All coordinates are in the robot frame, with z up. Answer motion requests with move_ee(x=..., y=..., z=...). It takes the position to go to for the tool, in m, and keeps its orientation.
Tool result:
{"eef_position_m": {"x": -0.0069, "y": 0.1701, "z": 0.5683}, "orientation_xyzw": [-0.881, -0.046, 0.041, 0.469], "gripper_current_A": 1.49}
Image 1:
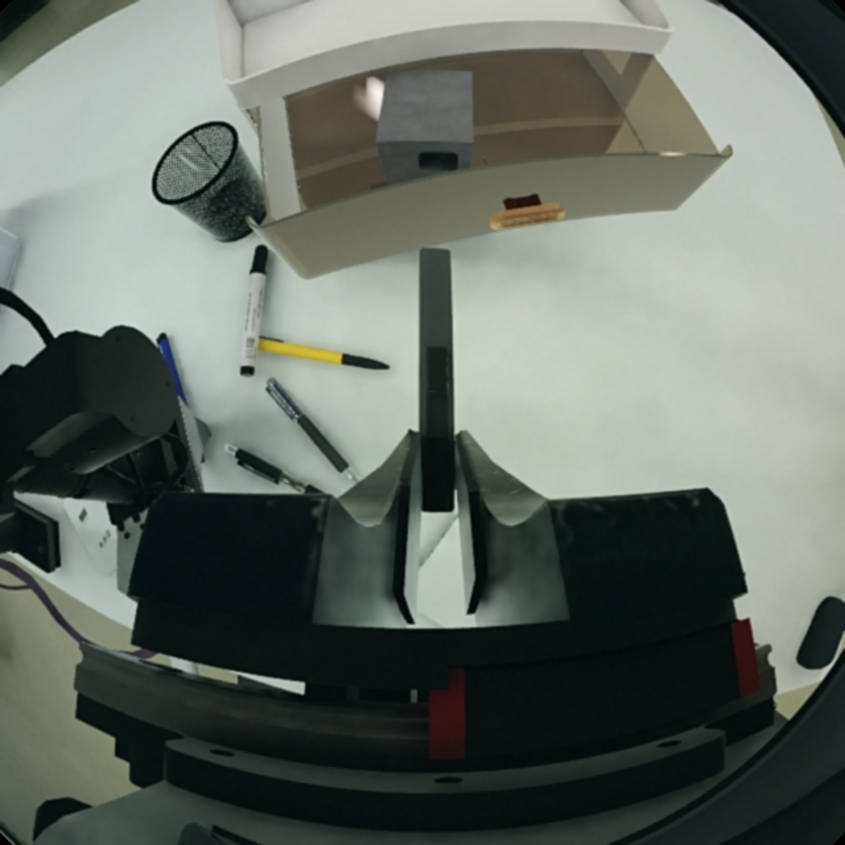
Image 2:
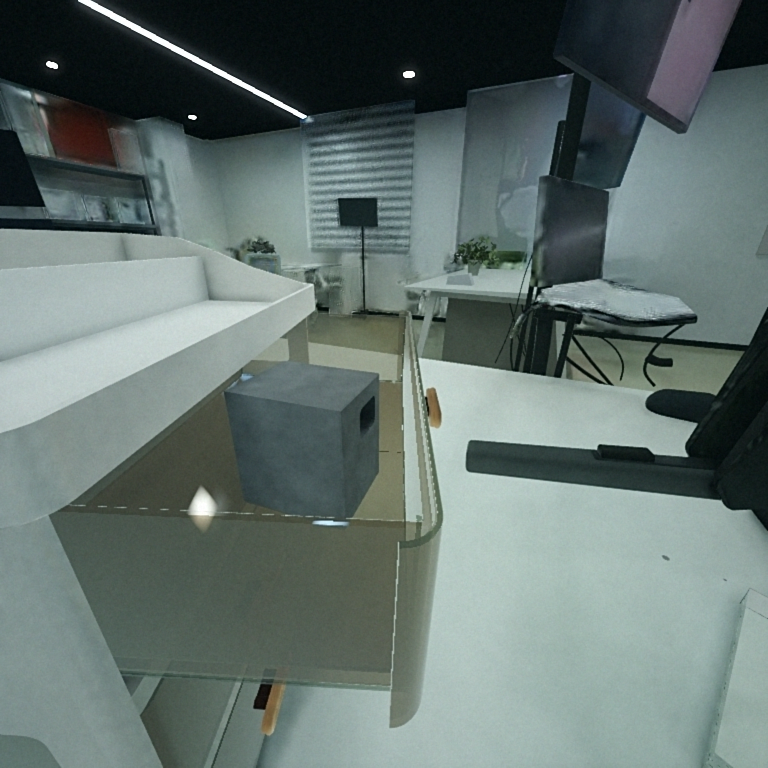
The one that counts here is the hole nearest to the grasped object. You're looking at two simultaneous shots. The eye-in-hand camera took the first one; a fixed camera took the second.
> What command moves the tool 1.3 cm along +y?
move_ee(x=-0.0069, y=0.1831, z=0.5683)

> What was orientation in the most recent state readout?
[-0.881, -0.046, 0.041, 0.469]
